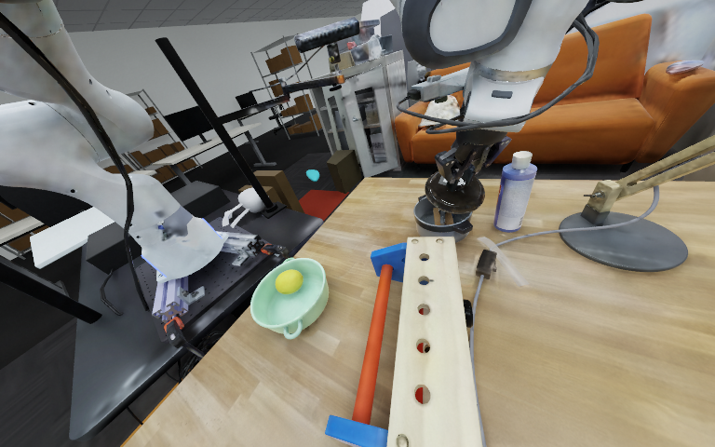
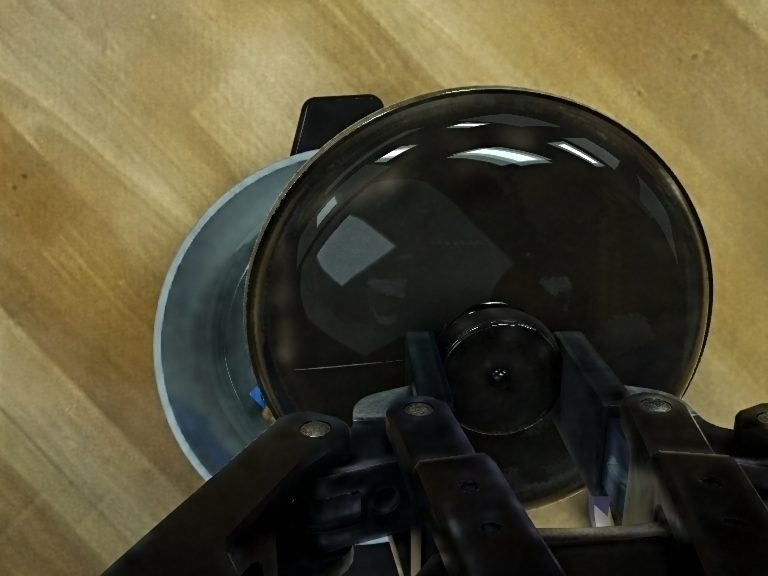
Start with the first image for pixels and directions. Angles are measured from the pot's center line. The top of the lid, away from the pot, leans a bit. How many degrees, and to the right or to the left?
14° to the right
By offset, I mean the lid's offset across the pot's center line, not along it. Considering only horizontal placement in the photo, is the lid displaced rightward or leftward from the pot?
It's displaced rightward.
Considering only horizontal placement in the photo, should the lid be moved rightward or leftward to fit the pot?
It should be moved leftward.
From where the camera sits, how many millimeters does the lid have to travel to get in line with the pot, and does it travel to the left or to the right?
24.0 mm, to the left
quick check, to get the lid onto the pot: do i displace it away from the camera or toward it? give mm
toward the camera, 25.7 mm
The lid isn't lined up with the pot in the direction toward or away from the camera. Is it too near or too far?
Too far
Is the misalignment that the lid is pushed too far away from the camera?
Yes
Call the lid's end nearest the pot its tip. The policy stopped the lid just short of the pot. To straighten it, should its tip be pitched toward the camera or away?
Its tip should be pitched toward the camera.
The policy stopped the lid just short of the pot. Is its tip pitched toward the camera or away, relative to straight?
Its tip is pitched away from the camera.
